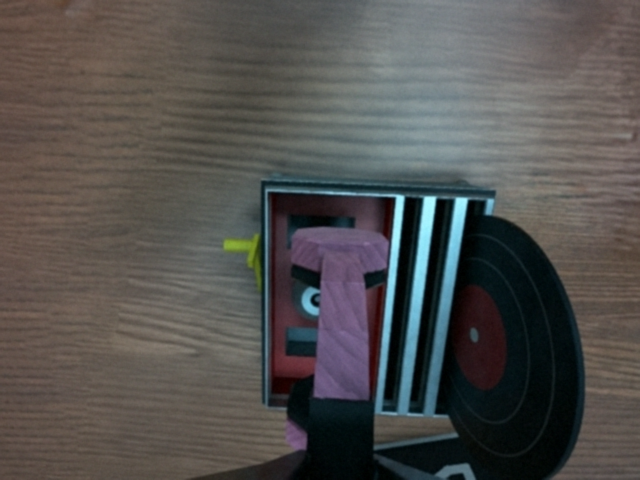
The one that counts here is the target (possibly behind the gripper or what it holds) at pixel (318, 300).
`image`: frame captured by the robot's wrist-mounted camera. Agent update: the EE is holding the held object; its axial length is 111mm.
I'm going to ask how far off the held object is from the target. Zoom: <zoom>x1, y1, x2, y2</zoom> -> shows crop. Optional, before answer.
<zoom>130, 160, 450, 480</zoom>
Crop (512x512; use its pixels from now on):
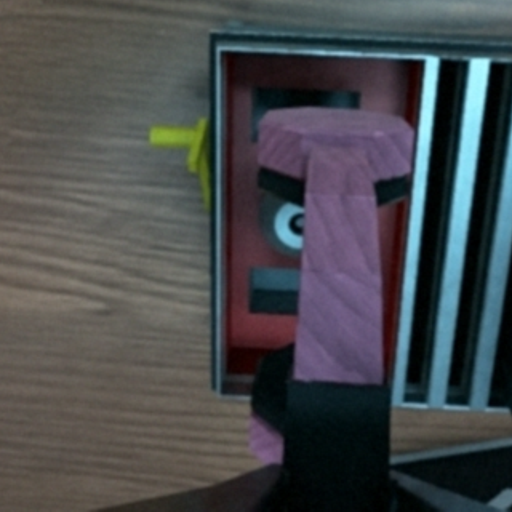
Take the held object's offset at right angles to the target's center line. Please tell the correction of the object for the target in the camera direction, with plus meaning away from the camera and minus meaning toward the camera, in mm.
+3.0 mm
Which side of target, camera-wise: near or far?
Near.
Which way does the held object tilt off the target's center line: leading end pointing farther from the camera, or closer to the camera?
farther
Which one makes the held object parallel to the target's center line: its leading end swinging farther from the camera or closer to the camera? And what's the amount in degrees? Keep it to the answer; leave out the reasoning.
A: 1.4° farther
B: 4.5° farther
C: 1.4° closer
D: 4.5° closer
D
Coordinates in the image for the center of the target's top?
(300, 224)
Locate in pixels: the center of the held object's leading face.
(325, 256)
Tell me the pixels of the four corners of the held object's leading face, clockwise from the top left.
(303, 106), (364, 109), (346, 391), (290, 388)
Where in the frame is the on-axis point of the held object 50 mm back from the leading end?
(326, 335)
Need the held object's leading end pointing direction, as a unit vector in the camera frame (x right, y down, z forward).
[0.03, -0.17, 0.98]
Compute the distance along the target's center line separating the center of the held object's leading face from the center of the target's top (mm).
32.2 mm
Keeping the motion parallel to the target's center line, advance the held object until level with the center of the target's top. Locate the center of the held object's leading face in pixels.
(324, 218)
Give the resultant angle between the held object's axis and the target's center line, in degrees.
4.6°
